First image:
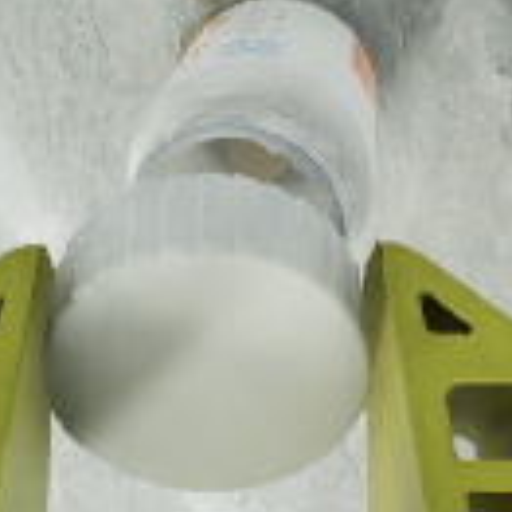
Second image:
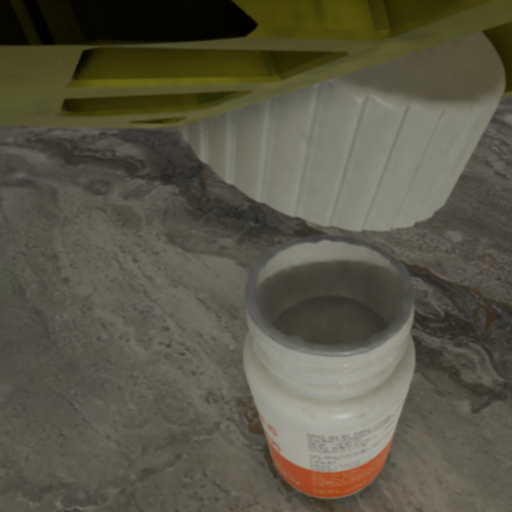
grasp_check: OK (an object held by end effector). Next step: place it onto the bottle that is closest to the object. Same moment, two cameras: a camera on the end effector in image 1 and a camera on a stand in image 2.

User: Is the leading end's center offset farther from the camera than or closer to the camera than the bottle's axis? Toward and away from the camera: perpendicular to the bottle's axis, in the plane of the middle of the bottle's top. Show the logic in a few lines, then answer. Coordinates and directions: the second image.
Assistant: The second image: leading end at [325, 132], bottle at [330, 286]
The first image: leading end at [207, 304], bottle at [232, 232]
Let g be the gap along the axis, d the offset away from the second image's camera, and s the offset to the right in the second image
s ≈ -0.9 mm
In the second image it looks 22.3 mm out along the axis: 0.74 g + 0.68 d = 22.3
In the first image it looks 10.2 mm out along the axis: 0.41 g - 0.85 d + 0.32 s = 10.2
Solving: g = 28.7 mm, d = 1.5 mm
Final answer: farther
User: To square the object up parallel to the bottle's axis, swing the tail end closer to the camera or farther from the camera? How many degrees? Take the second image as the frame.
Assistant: farther, 5 deg
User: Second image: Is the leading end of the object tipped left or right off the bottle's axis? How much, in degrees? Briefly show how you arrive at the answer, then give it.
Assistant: Leading end at [325, 132]
10 mm back along its center line: [342, 53]
If it were straight, that would be at [324, 47]
The difference has a component of 18.2 px right
At about 7.86 px/mm, that's 18.2 / 7.86 = 2.3 mm
Its tail end leans asin(2.3 / 10) = 13° that way, so its leading end points left
Final answer: left, 13 deg
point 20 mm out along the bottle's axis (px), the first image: [214, 288]
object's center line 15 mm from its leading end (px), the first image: [207, 381]
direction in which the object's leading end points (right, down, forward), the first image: [0.01, -0.60, 0.80]
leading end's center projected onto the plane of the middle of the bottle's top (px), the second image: [326, 280]
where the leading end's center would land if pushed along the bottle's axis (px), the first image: [234, 221]
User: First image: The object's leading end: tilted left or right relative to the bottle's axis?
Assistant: left
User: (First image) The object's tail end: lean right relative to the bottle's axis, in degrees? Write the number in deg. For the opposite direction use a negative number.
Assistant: 11
